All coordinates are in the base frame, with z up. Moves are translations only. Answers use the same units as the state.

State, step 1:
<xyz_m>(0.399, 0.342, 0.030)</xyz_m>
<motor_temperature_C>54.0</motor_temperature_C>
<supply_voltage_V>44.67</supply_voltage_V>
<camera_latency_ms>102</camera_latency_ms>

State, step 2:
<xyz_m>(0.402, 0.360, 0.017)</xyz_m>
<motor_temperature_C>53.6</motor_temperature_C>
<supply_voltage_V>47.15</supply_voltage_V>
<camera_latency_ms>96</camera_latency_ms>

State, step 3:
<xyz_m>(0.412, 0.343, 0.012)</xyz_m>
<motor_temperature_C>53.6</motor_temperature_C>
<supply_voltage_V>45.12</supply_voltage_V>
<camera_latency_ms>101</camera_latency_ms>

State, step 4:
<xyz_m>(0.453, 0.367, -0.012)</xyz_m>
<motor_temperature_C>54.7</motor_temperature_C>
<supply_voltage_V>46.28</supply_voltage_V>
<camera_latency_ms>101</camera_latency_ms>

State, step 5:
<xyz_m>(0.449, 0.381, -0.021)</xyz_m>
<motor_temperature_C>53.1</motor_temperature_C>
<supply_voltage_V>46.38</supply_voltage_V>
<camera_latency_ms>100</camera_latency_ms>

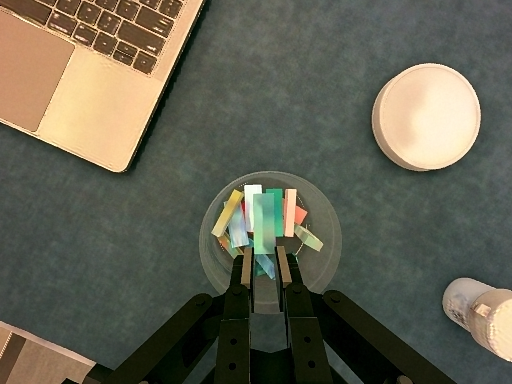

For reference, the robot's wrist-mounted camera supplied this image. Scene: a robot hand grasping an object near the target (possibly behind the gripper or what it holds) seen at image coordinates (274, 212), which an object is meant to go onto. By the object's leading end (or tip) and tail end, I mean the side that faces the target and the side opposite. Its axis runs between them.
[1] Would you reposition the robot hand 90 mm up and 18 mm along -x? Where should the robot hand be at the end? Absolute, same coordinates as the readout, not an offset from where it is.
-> (0.431, 0.381, 0.069)
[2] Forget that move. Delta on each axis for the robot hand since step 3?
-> (0.037, 0.038, -0.033)
